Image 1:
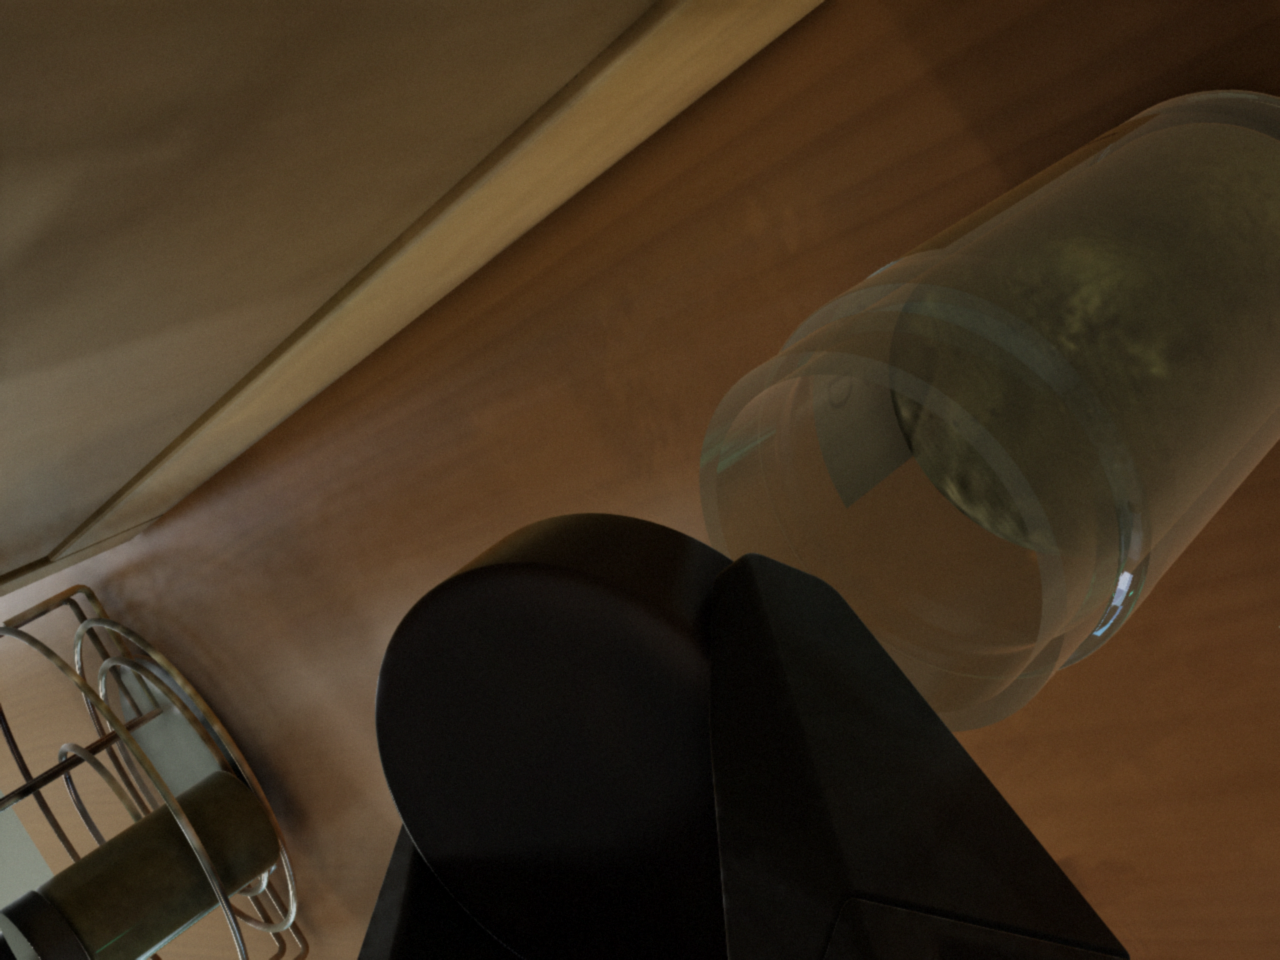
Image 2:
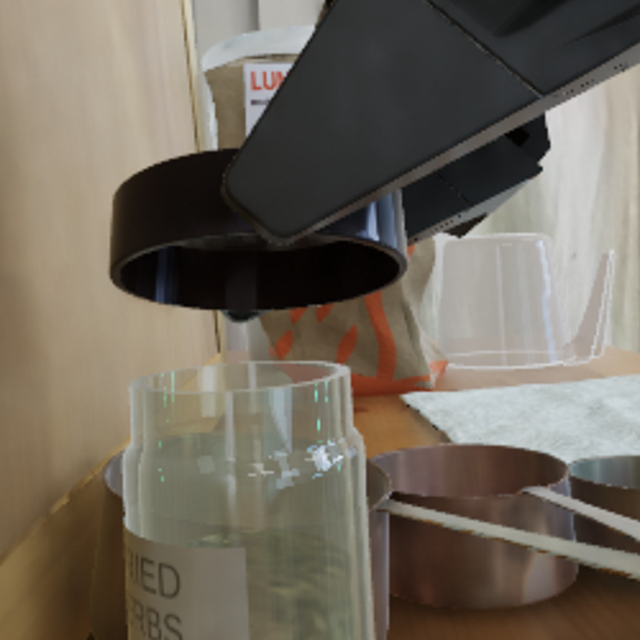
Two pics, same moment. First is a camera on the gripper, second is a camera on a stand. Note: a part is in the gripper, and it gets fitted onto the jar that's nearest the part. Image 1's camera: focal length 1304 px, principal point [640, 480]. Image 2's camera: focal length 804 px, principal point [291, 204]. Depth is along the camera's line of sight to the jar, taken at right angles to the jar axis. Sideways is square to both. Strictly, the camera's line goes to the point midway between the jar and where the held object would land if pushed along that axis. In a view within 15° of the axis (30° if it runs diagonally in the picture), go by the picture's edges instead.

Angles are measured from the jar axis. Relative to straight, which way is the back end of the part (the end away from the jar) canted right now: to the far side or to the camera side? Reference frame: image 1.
Camera side
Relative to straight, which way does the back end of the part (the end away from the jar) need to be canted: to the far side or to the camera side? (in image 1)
Far side
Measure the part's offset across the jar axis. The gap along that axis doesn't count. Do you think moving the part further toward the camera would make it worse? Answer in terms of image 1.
No
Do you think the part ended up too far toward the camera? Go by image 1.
No
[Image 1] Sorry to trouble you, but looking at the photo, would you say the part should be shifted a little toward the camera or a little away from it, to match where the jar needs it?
toward
